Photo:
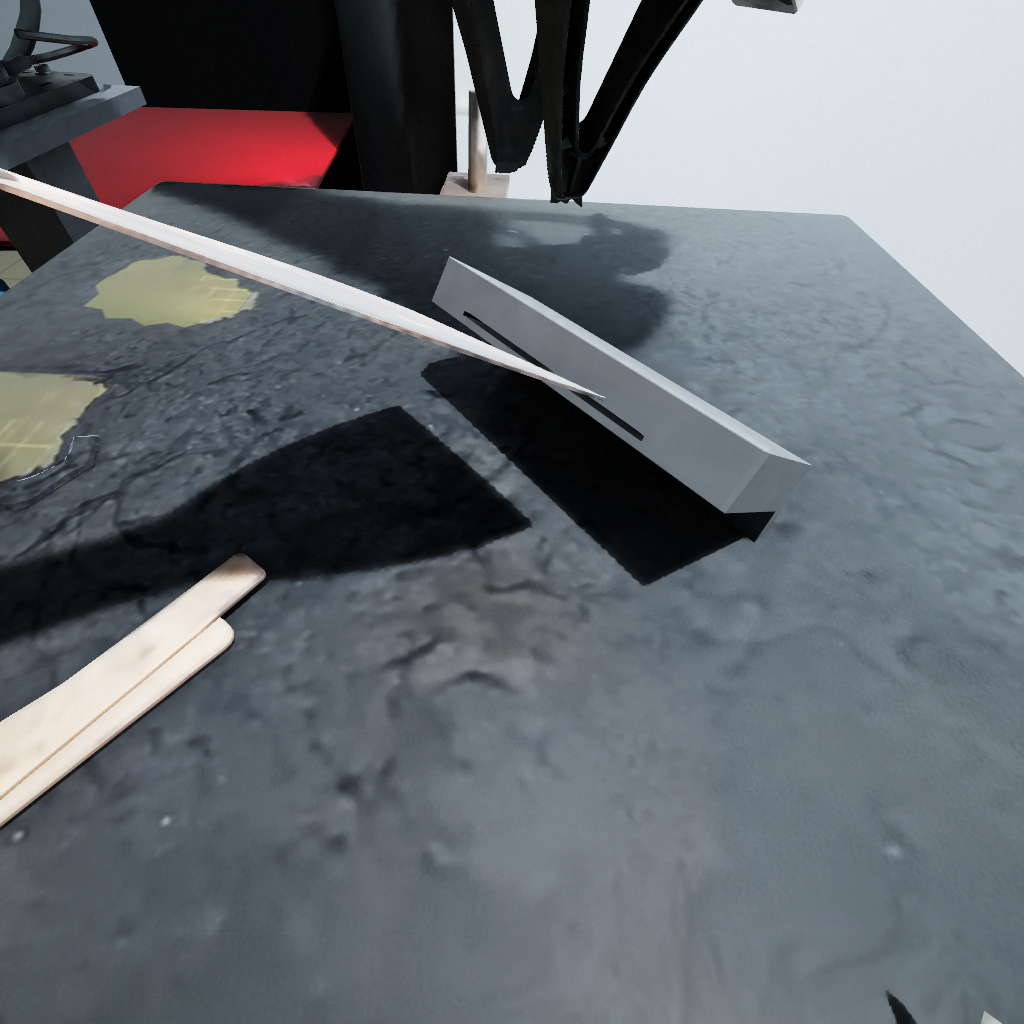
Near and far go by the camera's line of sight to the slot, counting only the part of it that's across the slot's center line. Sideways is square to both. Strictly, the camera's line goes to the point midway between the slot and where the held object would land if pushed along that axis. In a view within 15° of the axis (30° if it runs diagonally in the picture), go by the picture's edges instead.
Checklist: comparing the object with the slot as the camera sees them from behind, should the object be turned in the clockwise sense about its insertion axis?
Yes

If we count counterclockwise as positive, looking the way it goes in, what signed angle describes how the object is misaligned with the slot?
8°

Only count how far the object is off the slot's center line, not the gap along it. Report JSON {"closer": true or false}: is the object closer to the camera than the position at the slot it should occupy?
{"closer": false}
